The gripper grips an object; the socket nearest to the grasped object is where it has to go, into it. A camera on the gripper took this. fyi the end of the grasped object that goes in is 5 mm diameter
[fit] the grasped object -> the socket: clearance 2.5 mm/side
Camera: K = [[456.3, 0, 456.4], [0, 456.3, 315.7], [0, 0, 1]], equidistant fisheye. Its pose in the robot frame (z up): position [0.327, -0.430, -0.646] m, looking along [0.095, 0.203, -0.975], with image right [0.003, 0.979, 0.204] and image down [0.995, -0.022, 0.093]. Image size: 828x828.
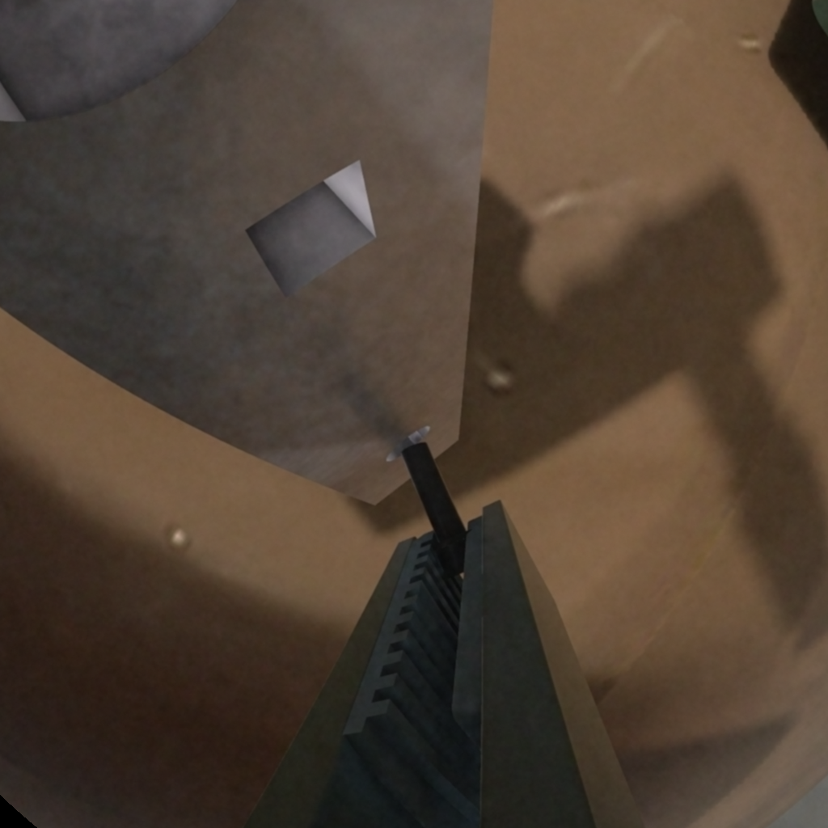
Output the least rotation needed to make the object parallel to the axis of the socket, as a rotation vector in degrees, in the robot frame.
[-10, 0, 13]

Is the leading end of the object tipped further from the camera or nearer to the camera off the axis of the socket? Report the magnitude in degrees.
further, 4°

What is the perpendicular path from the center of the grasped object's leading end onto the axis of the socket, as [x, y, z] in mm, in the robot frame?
[1.2, 0.2, -1.7]

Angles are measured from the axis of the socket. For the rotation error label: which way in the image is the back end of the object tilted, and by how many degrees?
Left, 16°

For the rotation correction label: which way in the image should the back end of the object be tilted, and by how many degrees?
Right, 16°
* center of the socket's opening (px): (408, 444)
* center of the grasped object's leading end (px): (413, 448)
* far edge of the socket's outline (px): (411, 448)
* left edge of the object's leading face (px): (400, 453)
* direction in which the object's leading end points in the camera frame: [-0.40, -0.79, 0.46]
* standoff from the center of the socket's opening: 1.6 mm
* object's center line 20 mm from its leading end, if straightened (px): (489, 535)
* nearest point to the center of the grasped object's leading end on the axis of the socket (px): (413, 450)
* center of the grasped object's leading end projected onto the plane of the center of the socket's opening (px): (408, 441)
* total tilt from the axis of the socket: 17°
